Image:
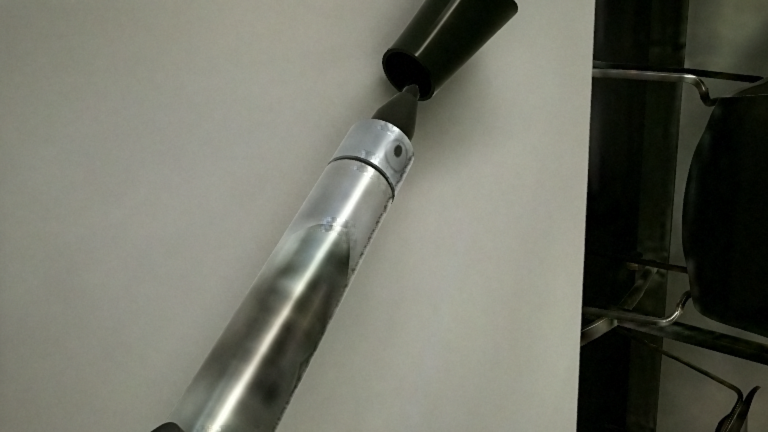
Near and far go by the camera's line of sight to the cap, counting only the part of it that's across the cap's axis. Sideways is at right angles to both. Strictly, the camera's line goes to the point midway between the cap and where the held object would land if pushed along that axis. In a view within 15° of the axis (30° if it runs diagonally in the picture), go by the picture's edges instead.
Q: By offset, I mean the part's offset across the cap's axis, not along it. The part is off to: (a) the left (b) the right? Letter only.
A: b

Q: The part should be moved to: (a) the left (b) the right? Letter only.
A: a

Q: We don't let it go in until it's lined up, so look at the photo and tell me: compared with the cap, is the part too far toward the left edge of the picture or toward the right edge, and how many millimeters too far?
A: Toward the right edge, 3 mm

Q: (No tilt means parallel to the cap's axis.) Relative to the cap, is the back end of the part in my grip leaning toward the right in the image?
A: Yes

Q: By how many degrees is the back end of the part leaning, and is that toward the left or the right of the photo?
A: 8°, toward the right.

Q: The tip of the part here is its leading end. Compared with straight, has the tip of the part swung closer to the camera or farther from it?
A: farther
